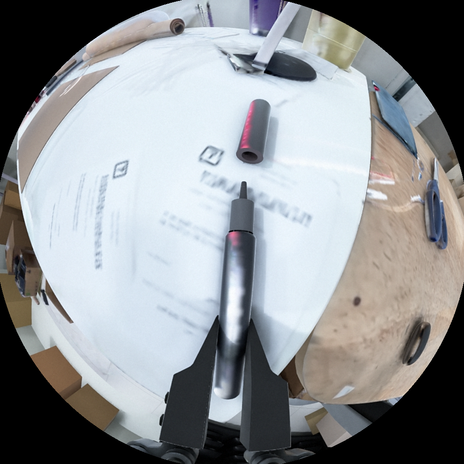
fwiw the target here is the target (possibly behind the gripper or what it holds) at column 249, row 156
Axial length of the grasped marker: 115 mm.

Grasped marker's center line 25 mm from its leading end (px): [241, 228]
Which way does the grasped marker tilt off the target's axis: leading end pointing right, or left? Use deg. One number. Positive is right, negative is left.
-8
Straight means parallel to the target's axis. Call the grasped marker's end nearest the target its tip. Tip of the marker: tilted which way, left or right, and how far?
8° to the left
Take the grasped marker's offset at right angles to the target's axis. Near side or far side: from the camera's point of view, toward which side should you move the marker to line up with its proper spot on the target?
Near side
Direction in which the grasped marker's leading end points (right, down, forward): [0.08, -0.97, 0.23]
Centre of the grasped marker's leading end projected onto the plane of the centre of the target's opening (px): [249, 158]
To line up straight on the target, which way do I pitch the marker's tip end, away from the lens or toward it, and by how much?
Toward the lens, 6°
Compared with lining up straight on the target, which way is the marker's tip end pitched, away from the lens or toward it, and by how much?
Away from the lens, 6°
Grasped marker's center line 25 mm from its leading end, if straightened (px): [233, 227]
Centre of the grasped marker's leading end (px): [244, 182]
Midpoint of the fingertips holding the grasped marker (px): [234, 315]
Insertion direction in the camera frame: [0.21, -0.97, 0.13]
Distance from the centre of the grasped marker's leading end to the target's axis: 2.1 mm
